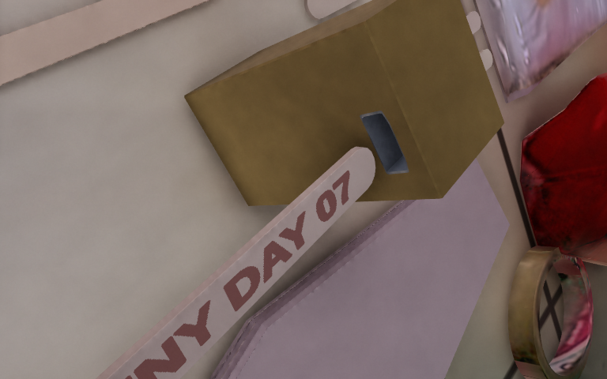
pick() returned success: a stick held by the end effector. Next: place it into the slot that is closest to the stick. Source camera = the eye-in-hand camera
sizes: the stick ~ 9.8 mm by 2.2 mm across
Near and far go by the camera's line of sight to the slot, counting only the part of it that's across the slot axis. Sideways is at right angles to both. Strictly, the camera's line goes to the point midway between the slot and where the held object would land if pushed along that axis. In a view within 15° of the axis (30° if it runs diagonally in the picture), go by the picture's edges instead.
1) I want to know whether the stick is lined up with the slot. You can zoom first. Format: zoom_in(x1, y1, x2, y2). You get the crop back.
zoom_in(260, 80, 460, 280)
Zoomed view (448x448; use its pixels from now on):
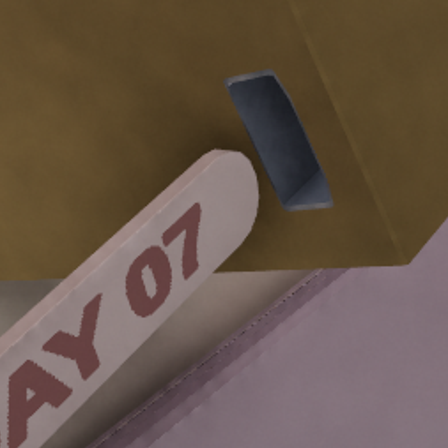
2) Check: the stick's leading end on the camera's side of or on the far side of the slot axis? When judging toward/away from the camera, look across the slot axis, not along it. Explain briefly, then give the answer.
Leading end at [248, 175], slot at [280, 142]
Gap along the axis ≈ 2.6 mm
Pushed straight in, it lands at [262, 161]
Its miss has a component of 26.1 px away from the camera
Scale that way ≈ 7.16 px/mm
Offset = 26.1 / 7.16 = 3.6 mm
Answer: Far side
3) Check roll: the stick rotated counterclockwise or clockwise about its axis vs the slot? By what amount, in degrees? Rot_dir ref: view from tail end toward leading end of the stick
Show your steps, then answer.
Across its leading end, its midline runs from [240, 142] to [256, 206]
Matched to the slot, that would run from [233, 143] to [263, 206]
So it's rolled about 13° clockwise
Answer: Clockwise, 13 deg
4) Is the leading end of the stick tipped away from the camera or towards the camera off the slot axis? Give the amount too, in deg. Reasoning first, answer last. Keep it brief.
Leading end at [248, 175]
30 mm back along its center line: [52, 362]
If it were straight, that would be at [50, 362]
The difference has a component of 0.8 px towards the camera
At about 5.72 px/mm, that's 0.8 / 5.72 = 0.1 mm
Its tail end leans asin(0.1 / 30) = 0° that way
Answer: 0 deg
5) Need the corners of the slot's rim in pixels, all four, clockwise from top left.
[226, 84], [277, 73], [335, 201], [283, 206]
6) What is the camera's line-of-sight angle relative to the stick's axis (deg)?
48 deg
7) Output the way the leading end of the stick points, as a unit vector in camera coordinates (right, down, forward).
[0.62, -0.55, 0.56]
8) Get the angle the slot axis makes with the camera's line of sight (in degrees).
46 deg
